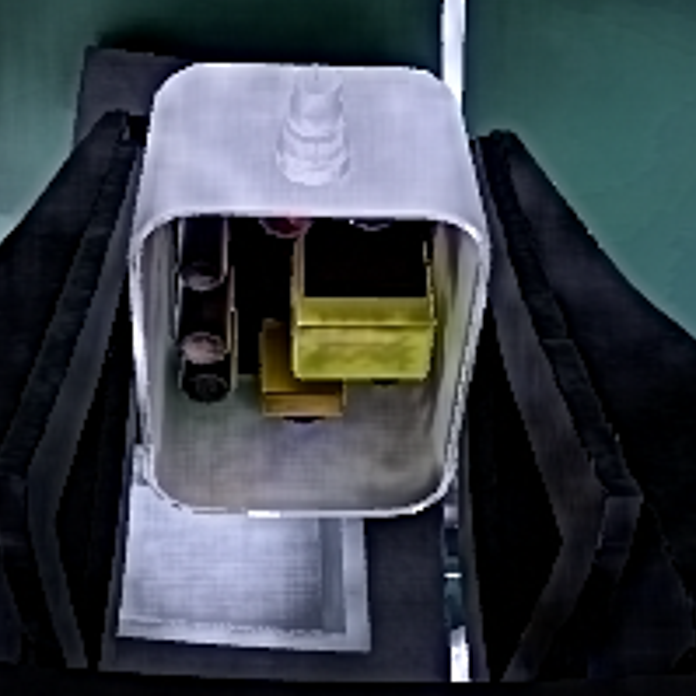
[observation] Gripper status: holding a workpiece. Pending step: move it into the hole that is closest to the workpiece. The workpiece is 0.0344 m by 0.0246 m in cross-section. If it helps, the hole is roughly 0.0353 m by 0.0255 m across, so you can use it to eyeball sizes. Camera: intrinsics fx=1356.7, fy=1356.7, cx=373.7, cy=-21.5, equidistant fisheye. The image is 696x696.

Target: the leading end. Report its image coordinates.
(295,436)
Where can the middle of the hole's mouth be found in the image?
(216,538)
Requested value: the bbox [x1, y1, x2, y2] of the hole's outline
[79, 440, 345, 634]
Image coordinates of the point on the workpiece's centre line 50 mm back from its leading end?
(312,114)
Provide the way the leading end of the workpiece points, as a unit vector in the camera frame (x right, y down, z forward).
[-0.07, 0.84, 0.53]
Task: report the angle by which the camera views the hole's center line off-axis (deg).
21°
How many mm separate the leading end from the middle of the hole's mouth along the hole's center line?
25.9 mm
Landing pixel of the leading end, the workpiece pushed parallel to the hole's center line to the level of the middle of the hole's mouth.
(262,510)
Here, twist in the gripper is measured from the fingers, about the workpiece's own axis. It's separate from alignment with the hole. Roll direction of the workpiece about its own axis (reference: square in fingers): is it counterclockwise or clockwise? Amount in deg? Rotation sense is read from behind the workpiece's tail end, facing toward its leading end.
Counterclockwise, 1°
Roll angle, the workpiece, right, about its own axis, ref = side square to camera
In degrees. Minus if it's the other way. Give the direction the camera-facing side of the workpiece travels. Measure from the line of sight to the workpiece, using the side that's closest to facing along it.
3
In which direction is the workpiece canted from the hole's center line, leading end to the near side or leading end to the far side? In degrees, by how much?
Near side, 11°
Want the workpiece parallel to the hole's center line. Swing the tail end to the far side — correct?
No
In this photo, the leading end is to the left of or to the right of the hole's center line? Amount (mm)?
Right, 4.2 mm
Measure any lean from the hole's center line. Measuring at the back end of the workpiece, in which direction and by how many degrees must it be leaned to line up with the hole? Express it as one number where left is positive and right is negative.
-12°
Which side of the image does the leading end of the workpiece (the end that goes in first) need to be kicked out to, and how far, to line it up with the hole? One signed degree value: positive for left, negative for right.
12°
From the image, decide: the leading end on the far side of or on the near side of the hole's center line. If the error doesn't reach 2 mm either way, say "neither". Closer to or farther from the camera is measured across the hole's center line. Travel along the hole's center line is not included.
Far side
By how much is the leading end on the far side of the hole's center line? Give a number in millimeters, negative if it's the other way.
6.5
